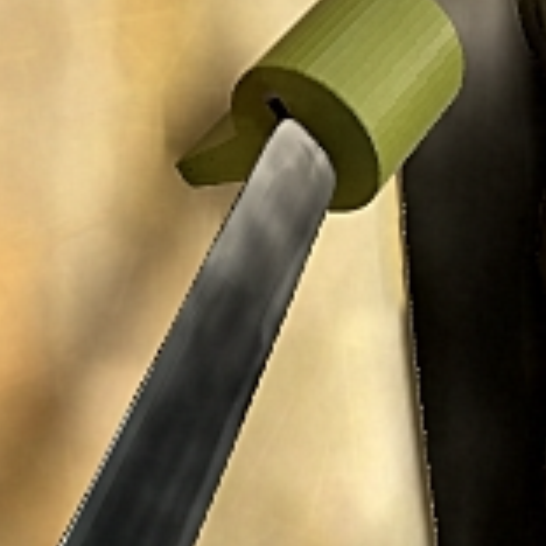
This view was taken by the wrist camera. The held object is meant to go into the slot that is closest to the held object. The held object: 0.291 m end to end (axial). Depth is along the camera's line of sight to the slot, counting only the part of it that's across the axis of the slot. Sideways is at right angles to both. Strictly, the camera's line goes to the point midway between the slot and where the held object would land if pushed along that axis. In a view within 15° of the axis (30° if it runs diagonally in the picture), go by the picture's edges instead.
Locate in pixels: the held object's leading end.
(312, 141)
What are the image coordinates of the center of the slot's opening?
(302, 144)
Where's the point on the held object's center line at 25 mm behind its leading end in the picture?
(279, 216)
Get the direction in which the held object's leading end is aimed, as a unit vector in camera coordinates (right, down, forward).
[0.36, -0.83, 0.43]
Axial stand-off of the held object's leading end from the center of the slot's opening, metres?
0.003 m
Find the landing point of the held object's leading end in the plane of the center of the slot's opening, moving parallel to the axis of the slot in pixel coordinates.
(319, 133)
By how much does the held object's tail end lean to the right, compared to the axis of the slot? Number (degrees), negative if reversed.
14
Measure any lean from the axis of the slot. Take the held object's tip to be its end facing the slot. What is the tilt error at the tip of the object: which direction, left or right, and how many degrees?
Left, 14°
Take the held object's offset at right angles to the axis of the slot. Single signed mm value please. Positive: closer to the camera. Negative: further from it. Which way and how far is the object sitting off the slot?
8
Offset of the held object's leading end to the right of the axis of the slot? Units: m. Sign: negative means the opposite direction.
0.001
